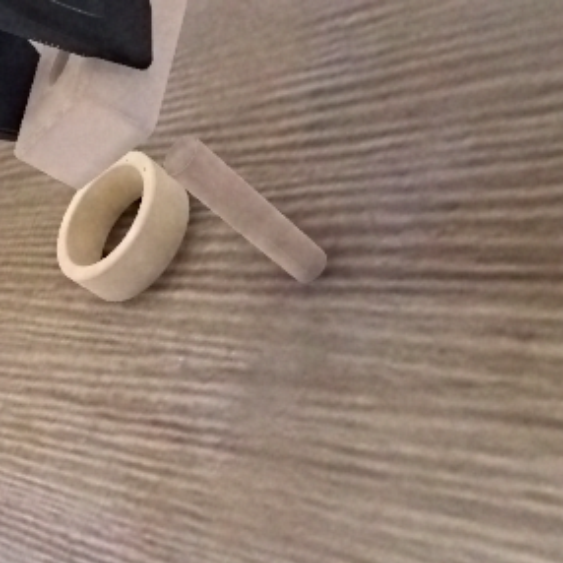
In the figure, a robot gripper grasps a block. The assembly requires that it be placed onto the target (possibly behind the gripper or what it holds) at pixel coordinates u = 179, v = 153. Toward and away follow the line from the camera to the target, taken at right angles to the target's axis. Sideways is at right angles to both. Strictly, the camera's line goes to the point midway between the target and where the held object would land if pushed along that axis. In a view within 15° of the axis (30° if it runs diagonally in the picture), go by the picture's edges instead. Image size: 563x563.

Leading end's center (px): [129, 100]
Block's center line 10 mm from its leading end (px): [86, 75]
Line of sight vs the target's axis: 56.0 degrees
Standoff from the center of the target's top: 13 mm
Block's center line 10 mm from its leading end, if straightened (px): [93, 69]
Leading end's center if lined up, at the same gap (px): [134, 116]

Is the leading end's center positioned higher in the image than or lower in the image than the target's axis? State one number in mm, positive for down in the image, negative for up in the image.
-2

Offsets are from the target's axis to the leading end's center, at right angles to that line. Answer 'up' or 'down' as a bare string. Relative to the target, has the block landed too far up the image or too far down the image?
up

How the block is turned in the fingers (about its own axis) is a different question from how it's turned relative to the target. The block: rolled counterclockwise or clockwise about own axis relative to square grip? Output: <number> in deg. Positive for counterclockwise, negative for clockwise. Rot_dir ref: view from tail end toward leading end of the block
-0.5

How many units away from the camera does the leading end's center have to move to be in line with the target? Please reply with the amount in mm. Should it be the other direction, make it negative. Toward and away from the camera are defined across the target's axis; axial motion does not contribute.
-5

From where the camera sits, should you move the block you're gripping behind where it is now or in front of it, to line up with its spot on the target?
In front

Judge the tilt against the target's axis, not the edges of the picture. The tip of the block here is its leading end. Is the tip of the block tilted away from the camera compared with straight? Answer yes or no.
no

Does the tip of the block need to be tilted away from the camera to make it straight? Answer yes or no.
yes
